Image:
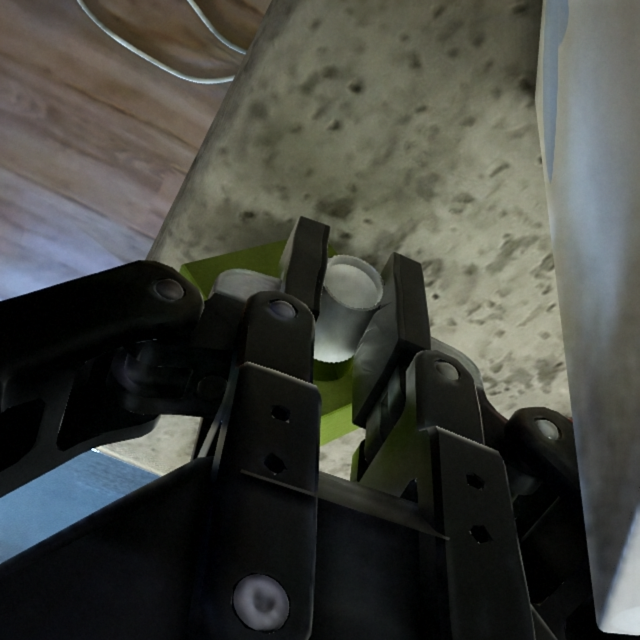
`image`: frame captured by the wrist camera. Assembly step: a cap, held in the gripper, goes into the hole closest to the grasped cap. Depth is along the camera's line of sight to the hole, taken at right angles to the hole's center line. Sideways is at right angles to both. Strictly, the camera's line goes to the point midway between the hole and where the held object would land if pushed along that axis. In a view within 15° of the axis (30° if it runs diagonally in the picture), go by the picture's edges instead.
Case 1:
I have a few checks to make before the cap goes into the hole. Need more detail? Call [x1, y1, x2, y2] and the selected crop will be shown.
[220, 250, 430, 460]
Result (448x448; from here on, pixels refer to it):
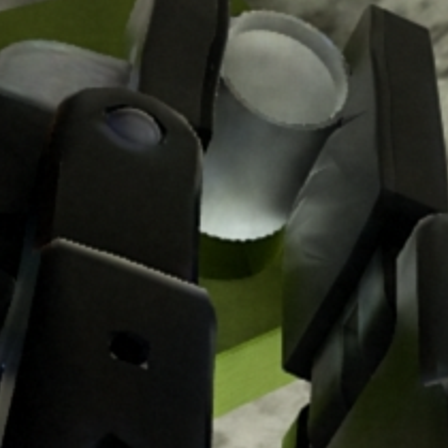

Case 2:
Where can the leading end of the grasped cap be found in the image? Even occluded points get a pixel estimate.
(219,170)

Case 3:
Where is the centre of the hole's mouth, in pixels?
(202,206)

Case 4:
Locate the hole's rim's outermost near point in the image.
(167,266)

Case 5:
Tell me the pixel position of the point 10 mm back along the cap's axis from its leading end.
(253,116)

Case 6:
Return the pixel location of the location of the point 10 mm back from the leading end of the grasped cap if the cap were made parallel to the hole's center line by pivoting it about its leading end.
(253,110)

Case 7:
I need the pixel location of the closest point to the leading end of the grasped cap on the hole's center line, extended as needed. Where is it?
(230,157)

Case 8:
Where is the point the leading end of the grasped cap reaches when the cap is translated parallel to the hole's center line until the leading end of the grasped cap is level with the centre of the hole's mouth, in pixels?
(191,220)

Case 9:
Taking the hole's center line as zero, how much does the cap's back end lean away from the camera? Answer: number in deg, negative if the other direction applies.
-3.8

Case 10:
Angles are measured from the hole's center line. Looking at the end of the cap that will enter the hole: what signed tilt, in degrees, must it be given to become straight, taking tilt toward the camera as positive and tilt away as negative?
3.8°

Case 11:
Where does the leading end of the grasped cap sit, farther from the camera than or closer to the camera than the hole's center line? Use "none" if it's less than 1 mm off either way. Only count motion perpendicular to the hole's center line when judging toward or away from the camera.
closer

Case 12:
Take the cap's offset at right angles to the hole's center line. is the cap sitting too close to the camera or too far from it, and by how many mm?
too close to the camera, 2.6 mm
